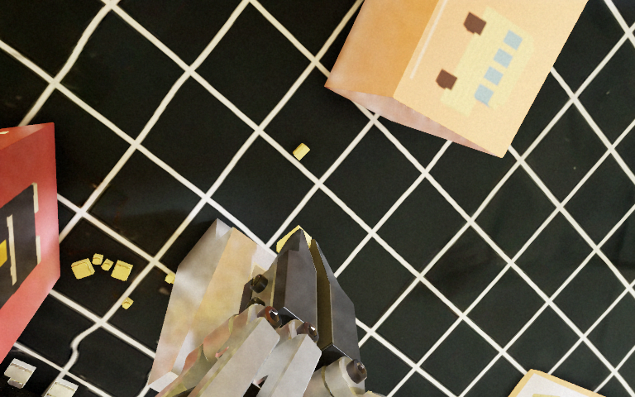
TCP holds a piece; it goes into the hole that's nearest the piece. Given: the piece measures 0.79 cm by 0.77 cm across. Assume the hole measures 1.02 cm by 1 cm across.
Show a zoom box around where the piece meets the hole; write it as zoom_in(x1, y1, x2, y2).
zoom_in(210, 220, 310, 320)
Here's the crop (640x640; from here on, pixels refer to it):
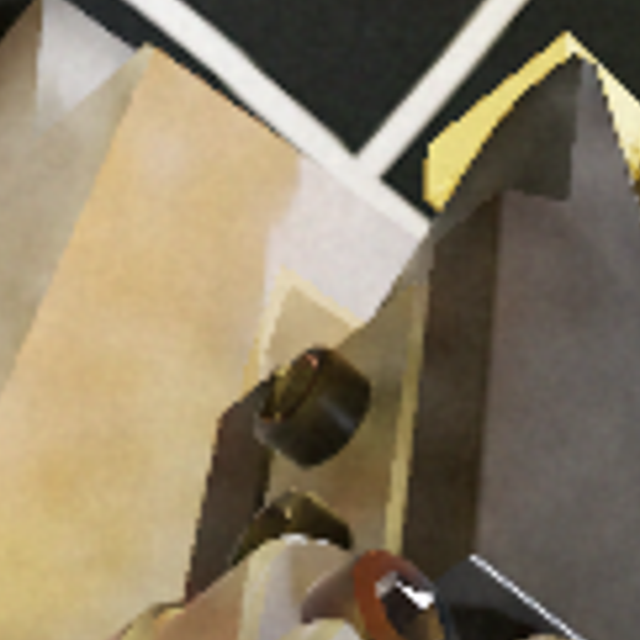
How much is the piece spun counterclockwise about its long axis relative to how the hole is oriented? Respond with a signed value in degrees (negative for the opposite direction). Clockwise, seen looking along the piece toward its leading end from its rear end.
-1
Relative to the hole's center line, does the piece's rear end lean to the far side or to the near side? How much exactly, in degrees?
far side, 18°
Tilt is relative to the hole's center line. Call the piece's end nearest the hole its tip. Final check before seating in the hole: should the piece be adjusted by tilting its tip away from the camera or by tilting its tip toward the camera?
It should be adjusted by tilting its tip 18° away from the camera.
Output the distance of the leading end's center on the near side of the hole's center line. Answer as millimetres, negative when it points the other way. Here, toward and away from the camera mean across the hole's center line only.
0.6
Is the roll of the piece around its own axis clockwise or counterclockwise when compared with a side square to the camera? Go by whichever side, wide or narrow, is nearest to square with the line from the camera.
counterclockwise
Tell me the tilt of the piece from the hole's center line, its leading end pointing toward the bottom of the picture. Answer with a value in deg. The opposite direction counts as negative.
3
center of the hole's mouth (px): [330, 382]
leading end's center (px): [470, 216]
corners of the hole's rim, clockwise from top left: [290, 283], [406, 365], [370, 483], [248, 400]
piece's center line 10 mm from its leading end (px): [590, 120]
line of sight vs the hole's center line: 46°
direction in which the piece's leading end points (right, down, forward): [-0.75, 0.61, 0.24]
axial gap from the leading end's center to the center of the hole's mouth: 18.2 mm
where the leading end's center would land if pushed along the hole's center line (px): [295, 343]
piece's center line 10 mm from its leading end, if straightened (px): [574, 140]
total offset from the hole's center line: 3.4 mm
